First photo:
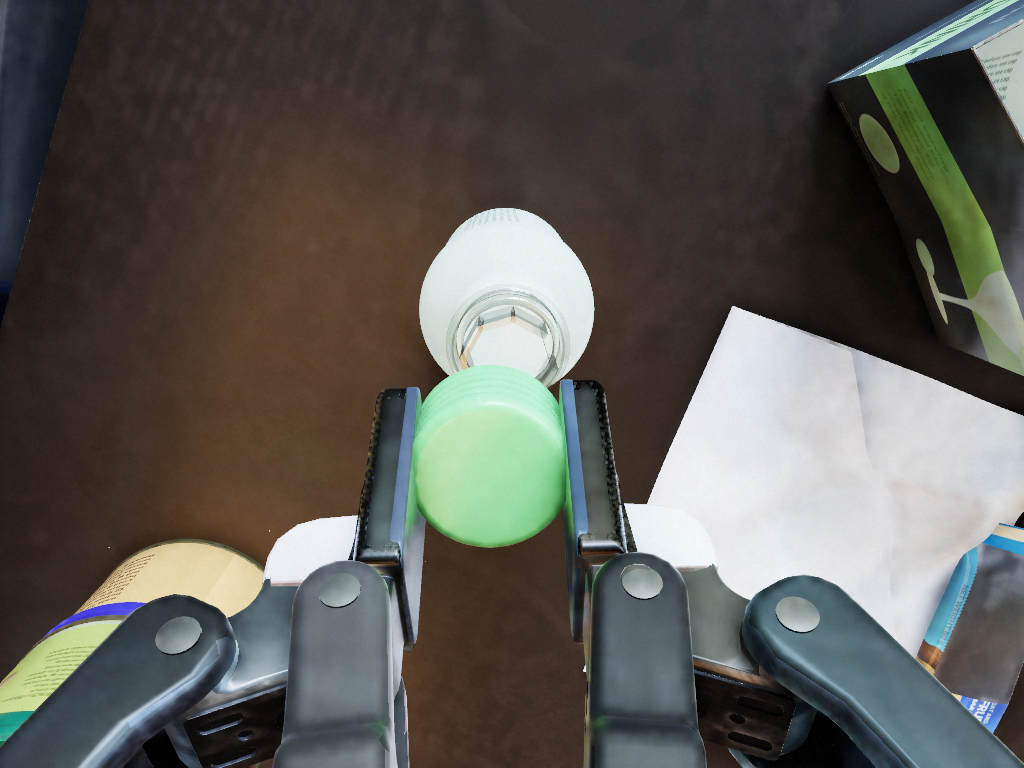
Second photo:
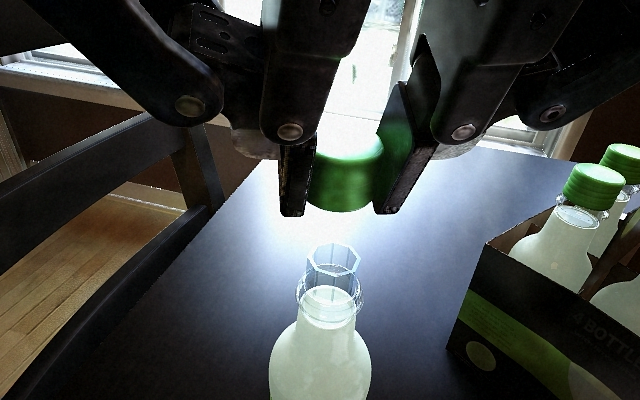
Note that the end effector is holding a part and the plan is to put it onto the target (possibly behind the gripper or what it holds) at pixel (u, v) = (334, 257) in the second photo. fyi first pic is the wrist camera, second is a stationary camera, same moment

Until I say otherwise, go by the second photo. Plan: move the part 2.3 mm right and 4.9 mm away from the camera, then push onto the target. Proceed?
Not yet. Tilt the part's back end 5.4 degrees away from the camera, pivoting on its leading end. Then make that move, and guide it straight on.
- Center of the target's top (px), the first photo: [508, 365]
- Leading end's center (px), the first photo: [490, 433]
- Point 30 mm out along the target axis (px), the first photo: [510, 403]
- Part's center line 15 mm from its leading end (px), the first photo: [489, 470]
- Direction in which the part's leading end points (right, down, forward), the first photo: [-0.01, -0.33, 0.94]
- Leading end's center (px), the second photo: [336, 187]
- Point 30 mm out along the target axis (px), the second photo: [342, 190]
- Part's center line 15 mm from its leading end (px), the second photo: [341, 147]
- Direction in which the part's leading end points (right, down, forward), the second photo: [-0.09, 0.77, 0.63]
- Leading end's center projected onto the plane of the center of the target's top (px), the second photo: [327, 265]
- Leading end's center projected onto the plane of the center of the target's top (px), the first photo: [492, 385]
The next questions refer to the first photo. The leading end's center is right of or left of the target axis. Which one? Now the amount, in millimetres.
Left, 3.3 mm
